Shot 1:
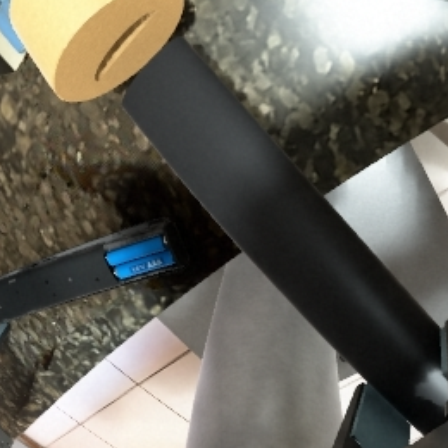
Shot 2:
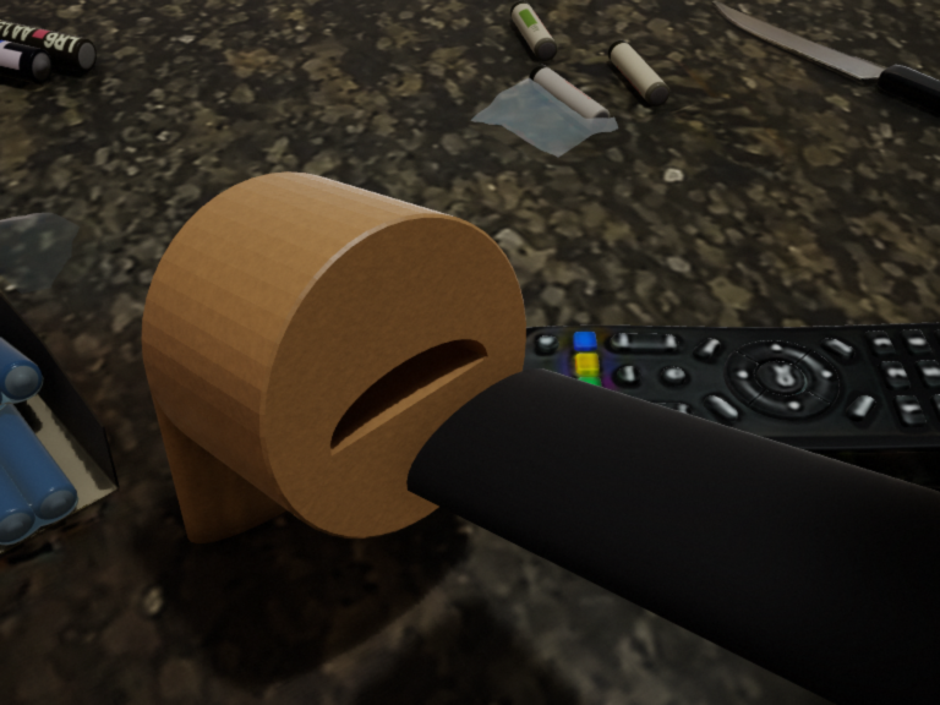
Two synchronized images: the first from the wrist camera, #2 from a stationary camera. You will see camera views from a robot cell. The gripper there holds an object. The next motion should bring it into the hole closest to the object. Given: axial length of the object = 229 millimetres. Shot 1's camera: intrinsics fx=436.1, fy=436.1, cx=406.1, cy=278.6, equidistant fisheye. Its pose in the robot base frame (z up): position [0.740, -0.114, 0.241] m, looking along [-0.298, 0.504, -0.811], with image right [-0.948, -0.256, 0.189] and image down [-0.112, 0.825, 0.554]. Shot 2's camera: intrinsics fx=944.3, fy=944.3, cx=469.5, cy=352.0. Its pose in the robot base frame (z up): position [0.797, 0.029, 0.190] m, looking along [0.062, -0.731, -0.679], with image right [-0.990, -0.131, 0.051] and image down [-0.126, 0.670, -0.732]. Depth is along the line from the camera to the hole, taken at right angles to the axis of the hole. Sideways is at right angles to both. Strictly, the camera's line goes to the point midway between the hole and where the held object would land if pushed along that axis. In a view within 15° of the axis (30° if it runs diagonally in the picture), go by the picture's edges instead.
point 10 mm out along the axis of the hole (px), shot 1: (132, 61)
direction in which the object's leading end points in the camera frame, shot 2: [-0.70, -0.21, 0.69]
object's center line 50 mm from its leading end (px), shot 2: (731, 505)
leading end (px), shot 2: (481, 413)
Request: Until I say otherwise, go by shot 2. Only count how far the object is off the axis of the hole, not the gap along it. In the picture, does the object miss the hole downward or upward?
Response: It misses upward in the picture.
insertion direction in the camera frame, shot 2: [-0.68, -0.30, 0.67]
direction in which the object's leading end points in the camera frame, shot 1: [-0.64, -0.73, -0.23]
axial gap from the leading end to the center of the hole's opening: 0.018 m
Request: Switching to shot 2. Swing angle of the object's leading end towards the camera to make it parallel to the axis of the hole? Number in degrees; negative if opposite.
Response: 2
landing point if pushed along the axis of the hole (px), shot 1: (123, 42)
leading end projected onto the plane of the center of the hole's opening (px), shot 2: (416, 381)
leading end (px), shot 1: (146, 71)
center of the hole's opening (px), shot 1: (120, 45)
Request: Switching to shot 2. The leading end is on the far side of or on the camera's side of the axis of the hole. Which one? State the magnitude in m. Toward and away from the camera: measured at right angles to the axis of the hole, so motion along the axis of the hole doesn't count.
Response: far side, 0.001 m
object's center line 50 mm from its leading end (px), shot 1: (219, 159)
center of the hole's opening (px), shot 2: (410, 382)
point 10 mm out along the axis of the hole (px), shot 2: (445, 400)
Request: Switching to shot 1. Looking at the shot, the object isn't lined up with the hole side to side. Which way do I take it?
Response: Left
